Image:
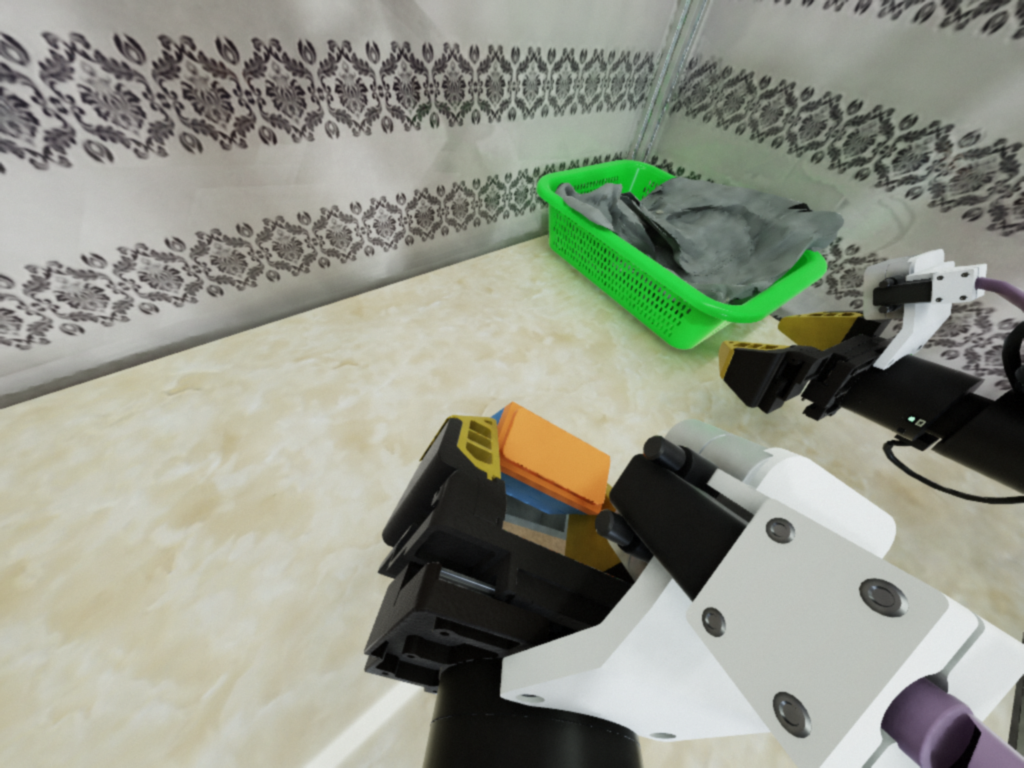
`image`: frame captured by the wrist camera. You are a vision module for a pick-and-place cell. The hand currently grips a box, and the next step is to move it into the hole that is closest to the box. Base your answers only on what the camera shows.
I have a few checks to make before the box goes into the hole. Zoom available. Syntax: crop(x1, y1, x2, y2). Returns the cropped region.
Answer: crop(360, 370, 600, 610)
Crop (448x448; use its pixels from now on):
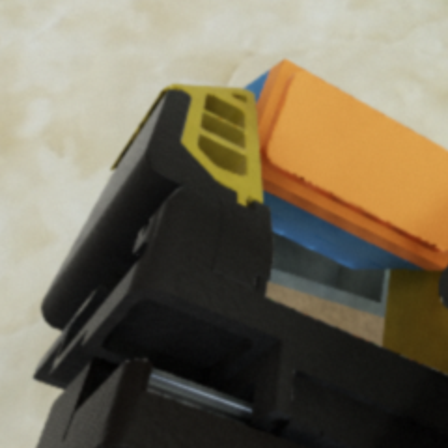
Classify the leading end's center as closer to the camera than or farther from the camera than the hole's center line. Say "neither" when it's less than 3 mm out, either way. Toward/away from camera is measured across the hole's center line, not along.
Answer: Closer
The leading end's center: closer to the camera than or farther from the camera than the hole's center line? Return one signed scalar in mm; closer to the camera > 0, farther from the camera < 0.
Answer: 5.5
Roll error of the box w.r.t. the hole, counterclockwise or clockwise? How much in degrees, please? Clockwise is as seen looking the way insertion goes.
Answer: Clockwise, 5.9 degrees
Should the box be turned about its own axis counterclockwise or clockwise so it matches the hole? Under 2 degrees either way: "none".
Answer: Counterclockwise
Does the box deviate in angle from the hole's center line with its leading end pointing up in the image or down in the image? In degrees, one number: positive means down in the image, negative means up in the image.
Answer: 0.6
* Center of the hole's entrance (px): (306, 218)
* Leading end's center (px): (288, 185)
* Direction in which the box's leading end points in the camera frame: [-0.43, 0.36, 0.83]
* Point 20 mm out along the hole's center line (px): (337, 215)
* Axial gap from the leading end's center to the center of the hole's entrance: 1.4 mm
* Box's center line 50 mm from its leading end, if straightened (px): (372, 164)
